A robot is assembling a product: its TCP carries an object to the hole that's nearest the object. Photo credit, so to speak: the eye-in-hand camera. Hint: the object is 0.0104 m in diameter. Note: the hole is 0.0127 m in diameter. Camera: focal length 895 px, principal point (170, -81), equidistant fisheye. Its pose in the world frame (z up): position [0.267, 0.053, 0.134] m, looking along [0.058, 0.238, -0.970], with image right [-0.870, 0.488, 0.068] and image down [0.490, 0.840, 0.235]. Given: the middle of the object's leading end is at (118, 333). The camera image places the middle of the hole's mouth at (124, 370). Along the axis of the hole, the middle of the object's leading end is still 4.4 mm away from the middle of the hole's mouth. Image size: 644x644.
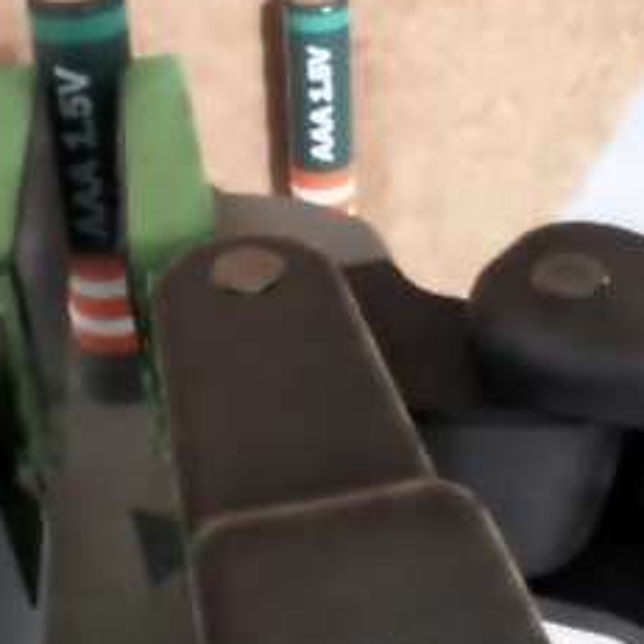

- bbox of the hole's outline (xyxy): [72, 337, 176, 405]
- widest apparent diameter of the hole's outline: 104 px
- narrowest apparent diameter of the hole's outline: 68 px
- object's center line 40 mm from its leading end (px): (78, 27)
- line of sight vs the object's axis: 51°
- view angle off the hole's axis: 48°
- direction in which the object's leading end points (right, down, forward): [0.08, 0.97, 0.23]
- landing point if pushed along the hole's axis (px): (122, 360)
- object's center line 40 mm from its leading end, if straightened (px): (78, 28)
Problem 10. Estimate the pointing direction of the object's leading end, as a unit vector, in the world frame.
[0.42, 0.91, 0.01]
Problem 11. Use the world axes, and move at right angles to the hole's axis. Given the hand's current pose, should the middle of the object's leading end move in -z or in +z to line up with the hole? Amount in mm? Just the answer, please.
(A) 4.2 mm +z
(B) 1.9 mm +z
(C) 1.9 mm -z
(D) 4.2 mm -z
B
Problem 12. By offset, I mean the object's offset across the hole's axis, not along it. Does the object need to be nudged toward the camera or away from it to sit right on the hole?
Toward it
